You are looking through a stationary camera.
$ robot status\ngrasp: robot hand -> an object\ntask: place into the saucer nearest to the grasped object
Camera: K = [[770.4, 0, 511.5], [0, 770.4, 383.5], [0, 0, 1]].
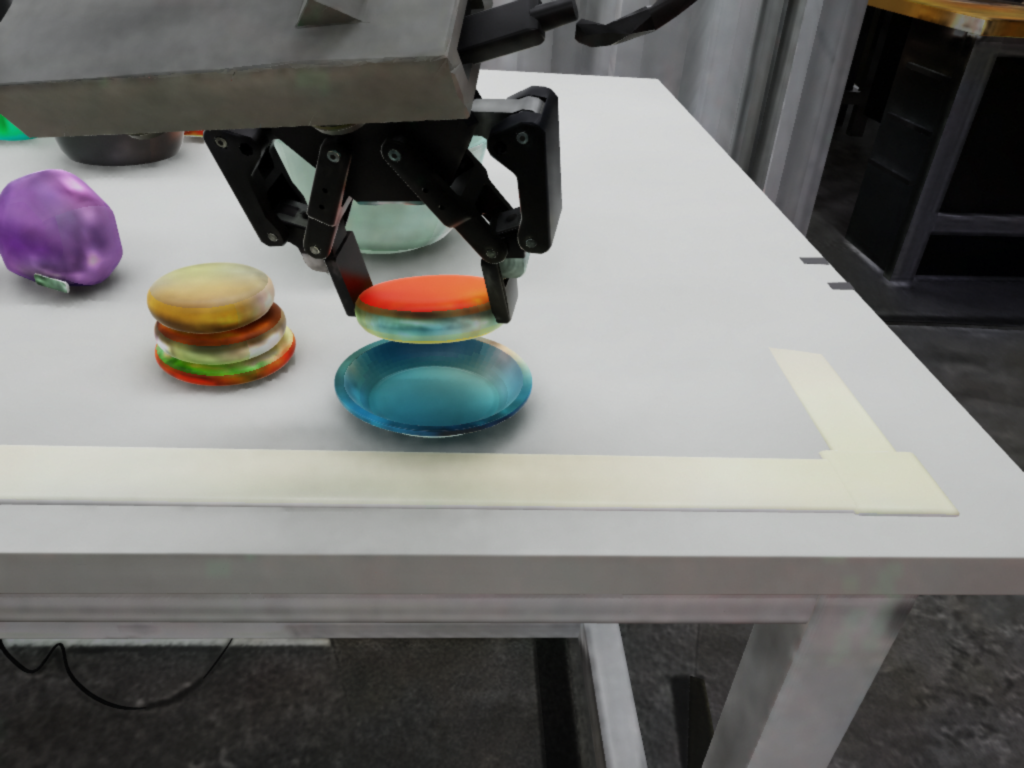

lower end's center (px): (434, 326)
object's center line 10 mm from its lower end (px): (433, 306)
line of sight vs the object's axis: 74°
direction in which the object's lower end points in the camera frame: [0.03, 0.93, 0.36]
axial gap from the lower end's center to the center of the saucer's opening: 29 mm
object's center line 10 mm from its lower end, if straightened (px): (434, 308)
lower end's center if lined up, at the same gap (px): (434, 326)
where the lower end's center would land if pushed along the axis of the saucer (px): (434, 377)
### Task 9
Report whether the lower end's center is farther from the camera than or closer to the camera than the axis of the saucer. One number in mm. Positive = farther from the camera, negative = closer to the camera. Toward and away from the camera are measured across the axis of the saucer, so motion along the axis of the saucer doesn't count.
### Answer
0
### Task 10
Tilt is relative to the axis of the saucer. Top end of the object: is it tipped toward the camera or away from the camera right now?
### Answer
away
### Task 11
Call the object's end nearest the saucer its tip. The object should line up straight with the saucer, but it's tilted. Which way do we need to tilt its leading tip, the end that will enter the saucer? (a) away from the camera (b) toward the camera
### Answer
a
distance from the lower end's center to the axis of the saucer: 0 mm
